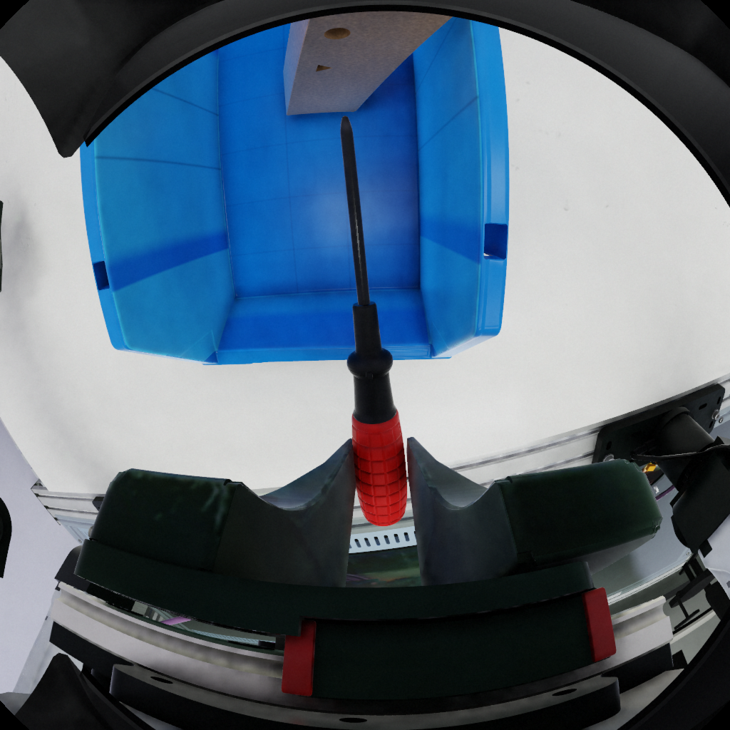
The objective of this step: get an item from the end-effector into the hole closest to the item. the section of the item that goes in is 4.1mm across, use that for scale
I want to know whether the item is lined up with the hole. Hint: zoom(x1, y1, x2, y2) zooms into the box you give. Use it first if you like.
zoom(200, 0, 460, 260)
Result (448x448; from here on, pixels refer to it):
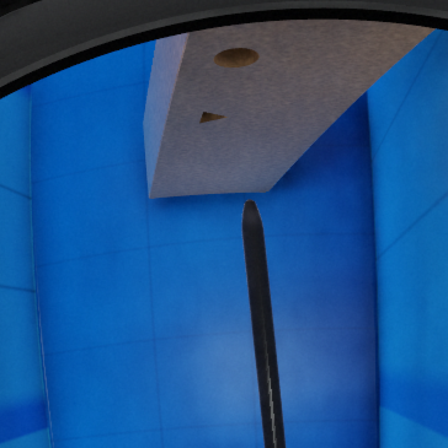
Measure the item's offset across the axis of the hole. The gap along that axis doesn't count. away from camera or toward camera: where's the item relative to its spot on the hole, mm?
away from camera, 6.5 mm
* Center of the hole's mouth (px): (236, 58)
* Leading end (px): (249, 200)
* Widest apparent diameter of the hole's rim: 46 px
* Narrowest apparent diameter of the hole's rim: 19 px
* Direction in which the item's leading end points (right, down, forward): [-0.10, -0.92, -0.38]
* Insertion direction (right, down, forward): [-0.08, -0.90, -0.44]
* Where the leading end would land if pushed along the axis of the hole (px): (237, 72)
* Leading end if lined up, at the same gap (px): (248, 190)
